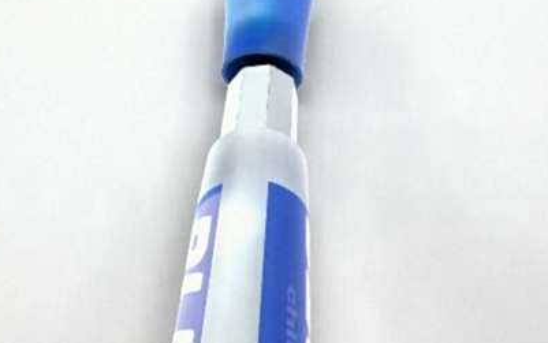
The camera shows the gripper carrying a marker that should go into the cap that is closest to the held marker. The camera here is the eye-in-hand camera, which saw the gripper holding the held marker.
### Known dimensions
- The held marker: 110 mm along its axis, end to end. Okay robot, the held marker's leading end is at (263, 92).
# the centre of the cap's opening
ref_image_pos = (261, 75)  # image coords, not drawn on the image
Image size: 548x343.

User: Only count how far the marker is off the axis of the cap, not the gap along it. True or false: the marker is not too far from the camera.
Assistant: True
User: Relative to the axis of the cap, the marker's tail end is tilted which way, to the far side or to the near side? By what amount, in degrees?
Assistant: near side, 19°
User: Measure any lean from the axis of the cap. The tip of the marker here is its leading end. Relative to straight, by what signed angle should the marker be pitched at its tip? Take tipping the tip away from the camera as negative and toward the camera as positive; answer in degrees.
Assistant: +19°
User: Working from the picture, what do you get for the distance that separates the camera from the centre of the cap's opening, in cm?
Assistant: 13.0 cm
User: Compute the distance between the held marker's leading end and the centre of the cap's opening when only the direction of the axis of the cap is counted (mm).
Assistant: 5.7 mm
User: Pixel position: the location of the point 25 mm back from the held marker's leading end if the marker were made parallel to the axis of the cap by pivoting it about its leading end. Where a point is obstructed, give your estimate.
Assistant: (251, 219)
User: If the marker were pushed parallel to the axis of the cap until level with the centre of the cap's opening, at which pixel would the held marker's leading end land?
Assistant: (265, 67)
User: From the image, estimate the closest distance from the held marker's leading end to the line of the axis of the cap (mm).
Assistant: 2.8 mm
